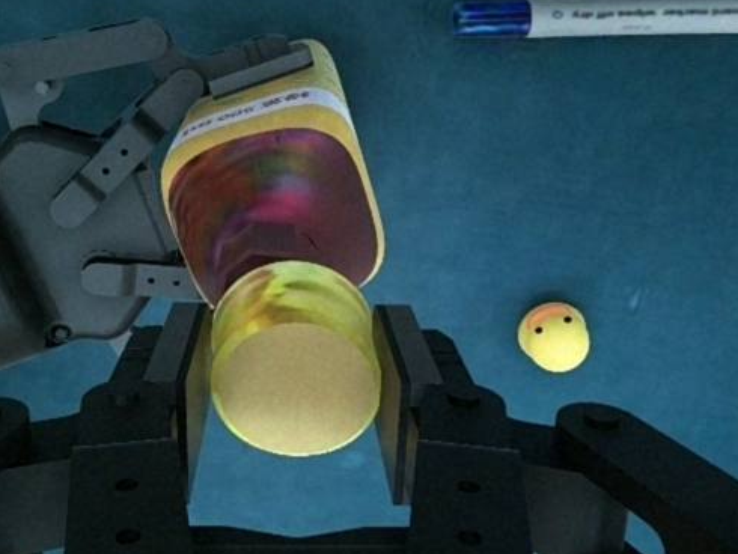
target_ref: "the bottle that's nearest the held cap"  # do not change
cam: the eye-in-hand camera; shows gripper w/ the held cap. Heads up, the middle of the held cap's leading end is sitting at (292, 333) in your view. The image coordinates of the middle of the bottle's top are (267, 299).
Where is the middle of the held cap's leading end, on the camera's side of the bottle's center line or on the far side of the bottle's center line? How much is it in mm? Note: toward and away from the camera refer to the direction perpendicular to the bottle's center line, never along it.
Camera's side, 7 mm
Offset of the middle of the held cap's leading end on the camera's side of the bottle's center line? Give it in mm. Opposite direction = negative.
7
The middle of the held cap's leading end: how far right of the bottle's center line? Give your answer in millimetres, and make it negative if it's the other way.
6
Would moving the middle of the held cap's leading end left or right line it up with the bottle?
Left
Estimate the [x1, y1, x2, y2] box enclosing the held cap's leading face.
[212, 259, 373, 400]
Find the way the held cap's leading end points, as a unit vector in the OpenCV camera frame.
[-0.03, -0.40, 0.92]
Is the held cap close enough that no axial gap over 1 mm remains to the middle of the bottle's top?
No
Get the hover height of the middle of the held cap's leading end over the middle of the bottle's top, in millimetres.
29 mm
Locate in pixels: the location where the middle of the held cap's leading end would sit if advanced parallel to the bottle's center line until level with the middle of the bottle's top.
(292, 275)
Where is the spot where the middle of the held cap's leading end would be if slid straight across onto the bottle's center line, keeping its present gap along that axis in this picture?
(264, 360)
